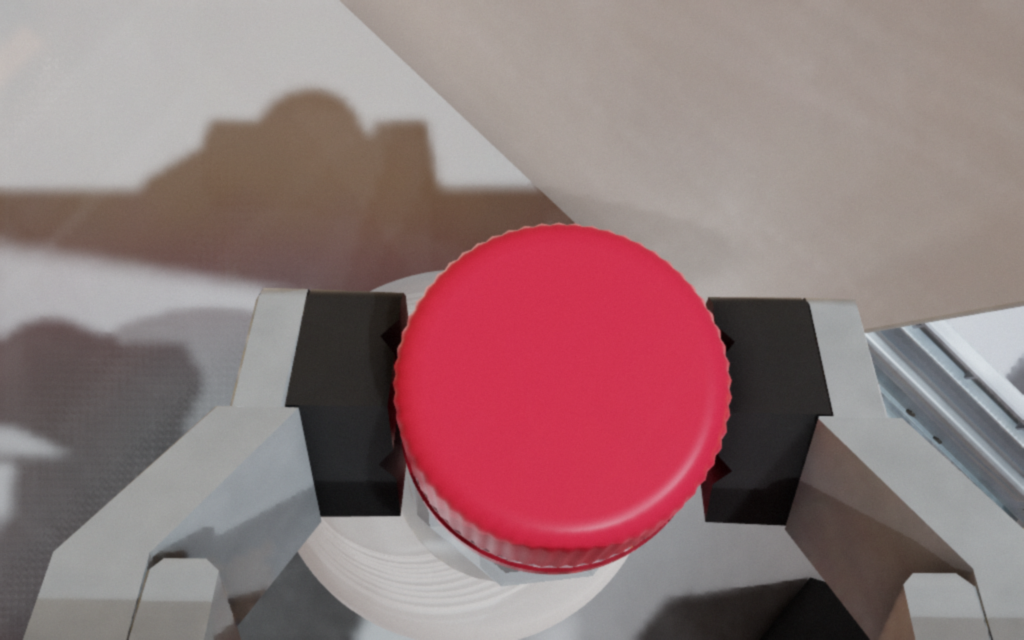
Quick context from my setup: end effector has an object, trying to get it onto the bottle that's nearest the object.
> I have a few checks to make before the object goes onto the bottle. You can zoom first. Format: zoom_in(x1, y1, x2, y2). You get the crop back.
zoom_in(360, 130, 870, 640)
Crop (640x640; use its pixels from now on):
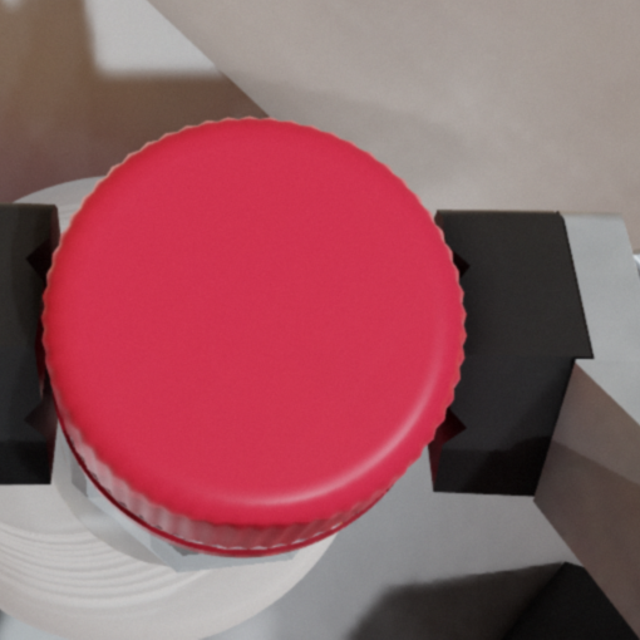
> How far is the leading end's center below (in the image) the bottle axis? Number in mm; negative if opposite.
-4.9
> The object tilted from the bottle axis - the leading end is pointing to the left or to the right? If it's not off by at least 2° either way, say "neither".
right
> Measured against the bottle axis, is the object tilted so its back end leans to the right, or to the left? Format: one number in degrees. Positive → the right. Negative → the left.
-8
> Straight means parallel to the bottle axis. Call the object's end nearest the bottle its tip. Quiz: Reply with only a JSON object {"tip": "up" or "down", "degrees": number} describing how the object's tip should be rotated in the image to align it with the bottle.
{"tip": "up", "degrees": 11}
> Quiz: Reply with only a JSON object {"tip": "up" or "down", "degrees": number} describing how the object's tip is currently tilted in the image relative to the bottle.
{"tip": "down", "degrees": 11}
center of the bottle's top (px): (222, 424)
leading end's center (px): (239, 367)
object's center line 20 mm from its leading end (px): (254, 314)
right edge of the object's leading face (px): (425, 363)
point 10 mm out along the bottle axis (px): (244, 429)
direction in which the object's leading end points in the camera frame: [-0.02, 0.27, 0.96]
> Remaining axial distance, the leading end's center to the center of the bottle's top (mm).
Can't tell exactly when looking along the axis: roughly 0 to 11 mm. A look from the side would help.
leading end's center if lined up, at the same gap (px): (231, 426)
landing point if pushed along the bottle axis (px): (230, 367)
